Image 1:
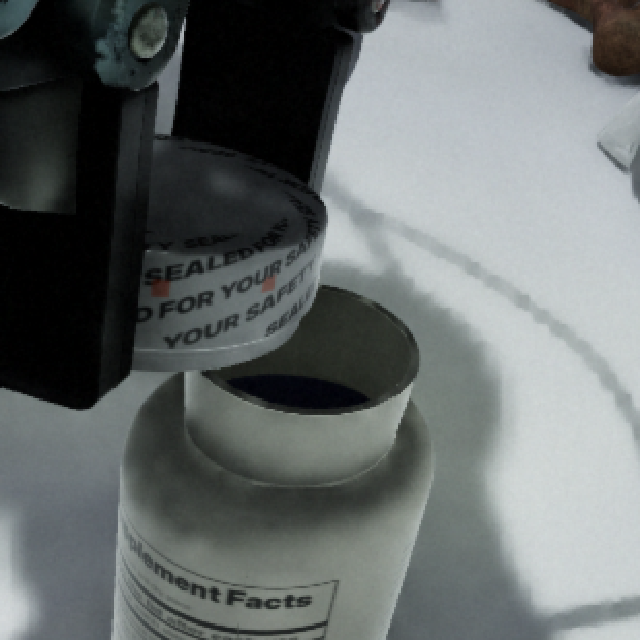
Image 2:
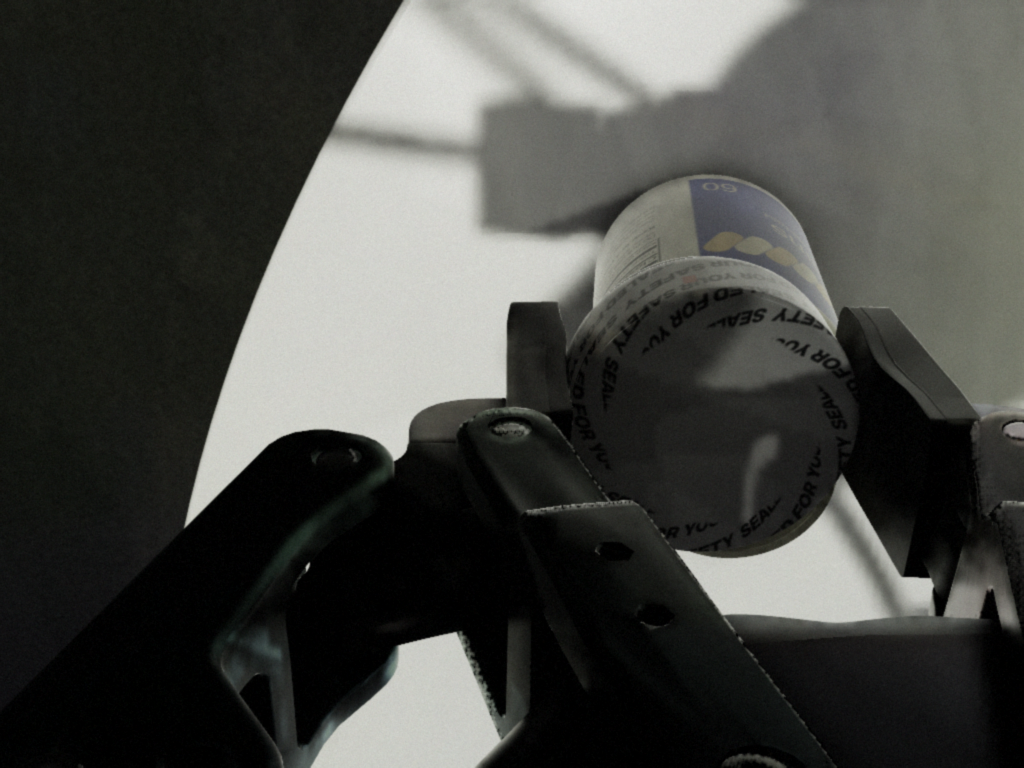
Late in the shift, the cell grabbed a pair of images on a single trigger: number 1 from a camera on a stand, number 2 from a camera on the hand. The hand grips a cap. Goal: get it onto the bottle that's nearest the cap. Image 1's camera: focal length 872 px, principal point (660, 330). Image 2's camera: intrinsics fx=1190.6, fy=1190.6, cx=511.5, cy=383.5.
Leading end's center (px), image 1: (156, 300)
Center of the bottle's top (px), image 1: (309, 341)
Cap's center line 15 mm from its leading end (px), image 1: (165, 201)
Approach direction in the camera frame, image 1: [-0.35, 0.80, 0.50]
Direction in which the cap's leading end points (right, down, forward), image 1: [-0.32, 0.86, 0.41]
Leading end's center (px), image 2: (692, 374)
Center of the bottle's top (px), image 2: (731, 472)
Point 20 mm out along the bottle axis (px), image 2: (742, 546)
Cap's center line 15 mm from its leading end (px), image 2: (710, 420)
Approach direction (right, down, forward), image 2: [0.08, -0.46, 0.88]
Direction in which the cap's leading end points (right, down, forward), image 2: [-0.02, -0.42, 0.91]
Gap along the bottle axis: 0.0037 m
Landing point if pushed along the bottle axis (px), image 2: (691, 363)
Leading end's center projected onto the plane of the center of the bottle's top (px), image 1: (155, 321)
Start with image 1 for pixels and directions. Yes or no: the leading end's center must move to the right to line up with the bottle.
Yes
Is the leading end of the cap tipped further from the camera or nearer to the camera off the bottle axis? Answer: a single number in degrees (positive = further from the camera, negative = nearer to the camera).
-6
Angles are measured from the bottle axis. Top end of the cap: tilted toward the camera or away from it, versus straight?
Away
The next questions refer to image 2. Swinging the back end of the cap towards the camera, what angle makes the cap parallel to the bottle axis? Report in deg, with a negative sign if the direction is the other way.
-1
